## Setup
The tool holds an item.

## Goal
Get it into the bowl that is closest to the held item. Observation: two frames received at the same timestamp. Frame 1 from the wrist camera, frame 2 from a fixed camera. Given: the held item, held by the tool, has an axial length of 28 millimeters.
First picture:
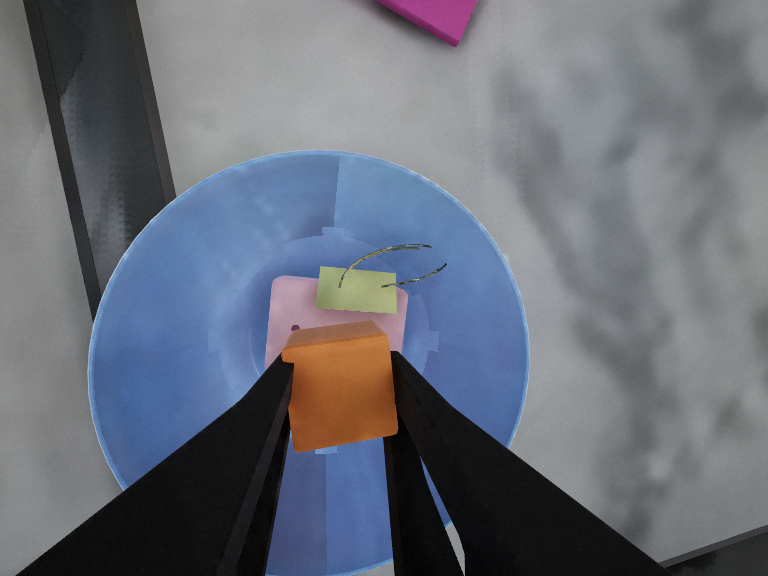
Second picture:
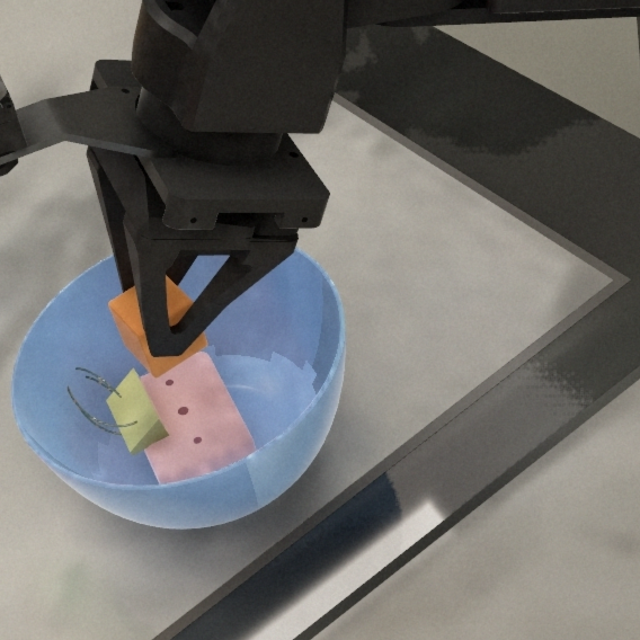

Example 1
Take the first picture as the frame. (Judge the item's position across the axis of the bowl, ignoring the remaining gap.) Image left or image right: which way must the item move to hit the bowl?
Image left

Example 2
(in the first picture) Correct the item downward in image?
Yes

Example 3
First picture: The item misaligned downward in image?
No
